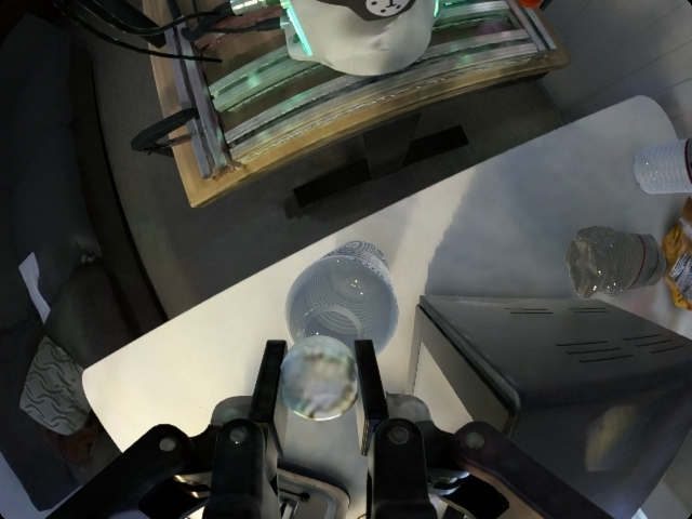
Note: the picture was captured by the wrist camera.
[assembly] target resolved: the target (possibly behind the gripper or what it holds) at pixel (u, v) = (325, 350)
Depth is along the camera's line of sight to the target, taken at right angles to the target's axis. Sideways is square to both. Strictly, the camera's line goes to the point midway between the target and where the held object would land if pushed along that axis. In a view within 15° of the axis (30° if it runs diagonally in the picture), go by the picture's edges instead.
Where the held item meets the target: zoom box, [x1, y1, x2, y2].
[290, 290, 410, 410]
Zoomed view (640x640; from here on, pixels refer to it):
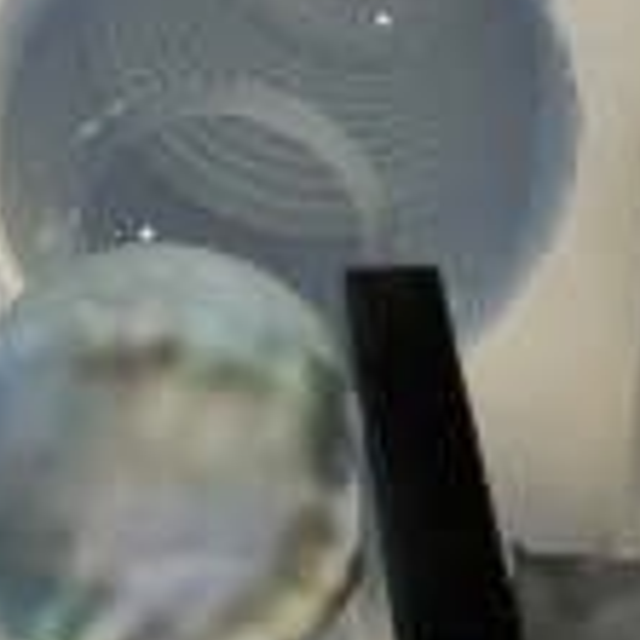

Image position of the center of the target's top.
(191, 322)

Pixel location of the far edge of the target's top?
(140, 448)

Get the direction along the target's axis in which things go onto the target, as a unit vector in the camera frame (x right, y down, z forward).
[0.11, -0.13, 0.99]

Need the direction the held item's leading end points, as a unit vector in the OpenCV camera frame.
[-0.07, 0.02, 1.00]

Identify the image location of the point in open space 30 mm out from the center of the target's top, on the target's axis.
(103, 534)

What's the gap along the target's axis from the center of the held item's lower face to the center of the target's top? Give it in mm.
13.4 mm

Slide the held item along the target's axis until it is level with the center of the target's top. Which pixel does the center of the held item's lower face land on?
(193, 349)

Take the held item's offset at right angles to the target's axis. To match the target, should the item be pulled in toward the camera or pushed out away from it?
Pulled in

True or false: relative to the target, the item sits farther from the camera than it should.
True

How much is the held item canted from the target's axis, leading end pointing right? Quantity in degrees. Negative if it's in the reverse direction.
-6

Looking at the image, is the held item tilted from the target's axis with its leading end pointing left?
Yes

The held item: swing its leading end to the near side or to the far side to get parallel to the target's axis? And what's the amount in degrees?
Near side, 12°

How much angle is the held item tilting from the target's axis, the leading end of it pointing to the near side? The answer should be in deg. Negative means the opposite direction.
-12
